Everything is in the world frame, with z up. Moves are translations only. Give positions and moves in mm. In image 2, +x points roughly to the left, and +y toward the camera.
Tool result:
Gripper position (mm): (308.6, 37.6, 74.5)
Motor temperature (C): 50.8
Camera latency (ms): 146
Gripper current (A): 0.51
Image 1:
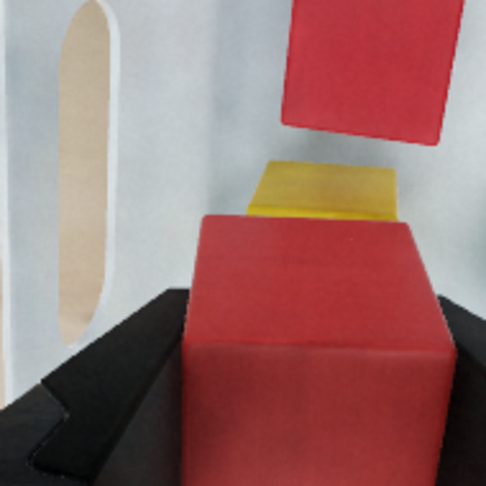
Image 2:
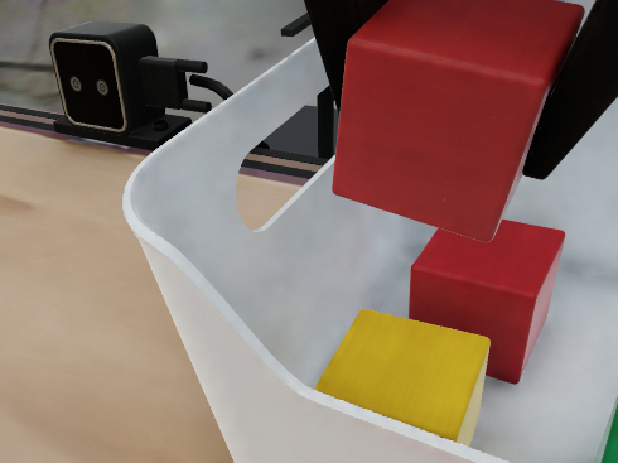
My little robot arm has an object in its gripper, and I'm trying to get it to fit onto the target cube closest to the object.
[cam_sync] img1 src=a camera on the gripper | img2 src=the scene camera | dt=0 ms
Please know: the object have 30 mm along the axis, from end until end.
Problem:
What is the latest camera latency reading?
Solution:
146 ms

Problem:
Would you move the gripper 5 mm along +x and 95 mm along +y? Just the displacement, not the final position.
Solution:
(5.0, 95.0, 0.0)
